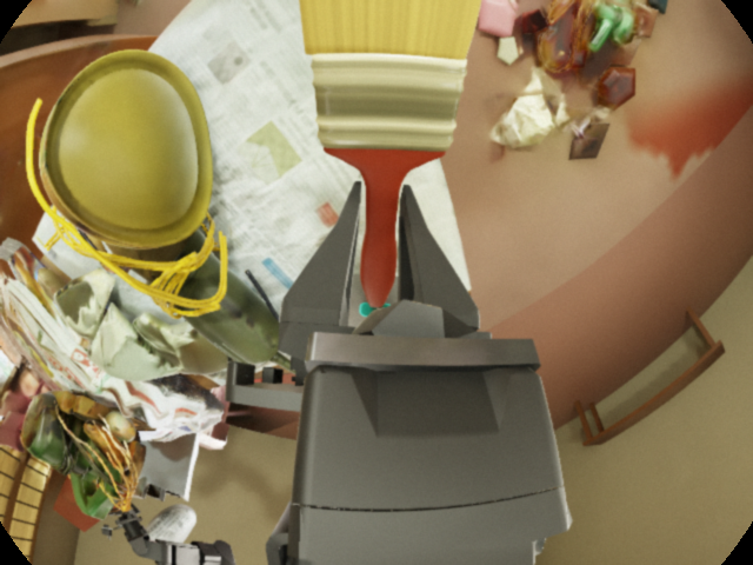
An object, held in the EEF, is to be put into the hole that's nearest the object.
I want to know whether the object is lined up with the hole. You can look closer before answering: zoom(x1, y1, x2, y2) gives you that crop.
zoom(300, 220, 420, 340)
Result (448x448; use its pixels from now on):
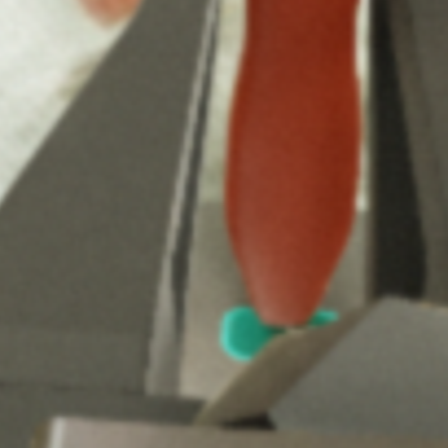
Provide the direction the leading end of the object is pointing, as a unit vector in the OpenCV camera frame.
[-0.03, 0.55, 0.84]
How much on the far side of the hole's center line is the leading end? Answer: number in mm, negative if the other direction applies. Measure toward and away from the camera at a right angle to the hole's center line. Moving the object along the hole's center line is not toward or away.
1.9
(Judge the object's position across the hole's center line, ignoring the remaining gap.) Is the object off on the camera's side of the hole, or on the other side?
the other side
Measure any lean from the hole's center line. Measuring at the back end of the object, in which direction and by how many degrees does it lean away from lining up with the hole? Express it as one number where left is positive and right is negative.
+5.3°
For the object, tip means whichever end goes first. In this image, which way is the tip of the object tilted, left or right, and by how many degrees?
Right, 5.3 degrees
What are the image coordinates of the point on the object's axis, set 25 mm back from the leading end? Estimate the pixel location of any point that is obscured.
[287, 256]
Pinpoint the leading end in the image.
[283, 320]
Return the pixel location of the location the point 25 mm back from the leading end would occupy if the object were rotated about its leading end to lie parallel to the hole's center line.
[298, 260]
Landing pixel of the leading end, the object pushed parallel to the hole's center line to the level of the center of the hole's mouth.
[282, 326]
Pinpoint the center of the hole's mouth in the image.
[285, 335]
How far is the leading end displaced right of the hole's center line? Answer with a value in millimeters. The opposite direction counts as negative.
-1.0
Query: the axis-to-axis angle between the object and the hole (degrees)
5.4
